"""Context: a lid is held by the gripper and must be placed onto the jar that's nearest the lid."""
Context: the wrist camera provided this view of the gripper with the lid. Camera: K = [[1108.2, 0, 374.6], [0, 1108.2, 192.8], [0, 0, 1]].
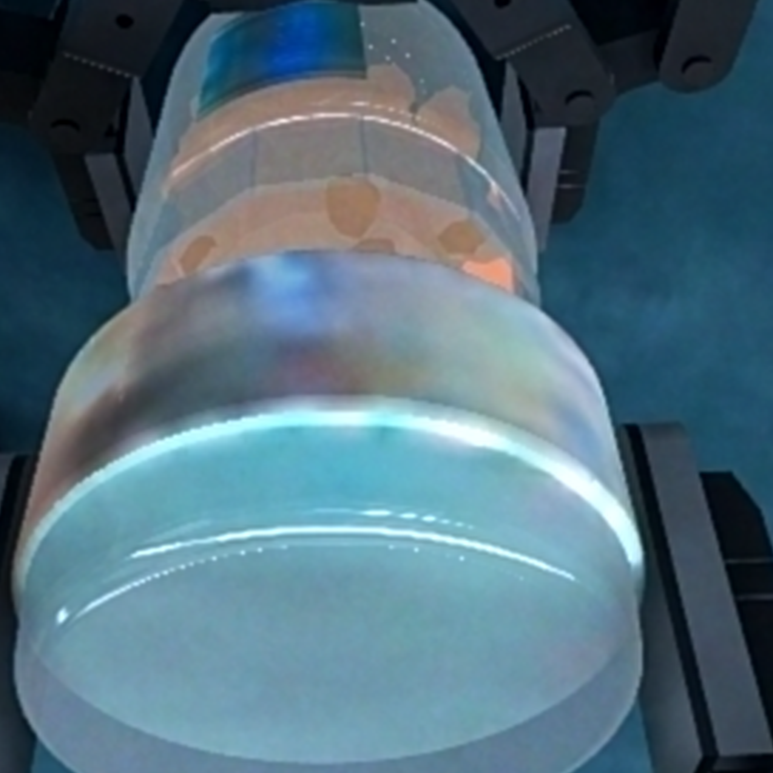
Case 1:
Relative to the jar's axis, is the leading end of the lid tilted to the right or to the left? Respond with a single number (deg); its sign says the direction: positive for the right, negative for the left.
1
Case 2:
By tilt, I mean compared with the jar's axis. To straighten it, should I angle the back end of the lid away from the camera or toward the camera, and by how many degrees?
Toward the camera, 9 degrees
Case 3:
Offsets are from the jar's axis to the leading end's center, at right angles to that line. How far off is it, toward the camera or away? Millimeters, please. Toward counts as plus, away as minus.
+4.1 mm
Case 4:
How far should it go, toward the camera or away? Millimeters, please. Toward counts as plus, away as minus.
-4.1 mm
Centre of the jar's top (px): (335, 361)
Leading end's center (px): (331, 454)
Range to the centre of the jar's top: 16.1 cm
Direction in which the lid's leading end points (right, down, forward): [-0.03, -0.62, 0.79]
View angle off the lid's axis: 51°
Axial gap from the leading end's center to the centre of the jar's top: 23.6 mm
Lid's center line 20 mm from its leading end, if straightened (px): (334, 583)
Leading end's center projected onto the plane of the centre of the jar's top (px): (330, 339)
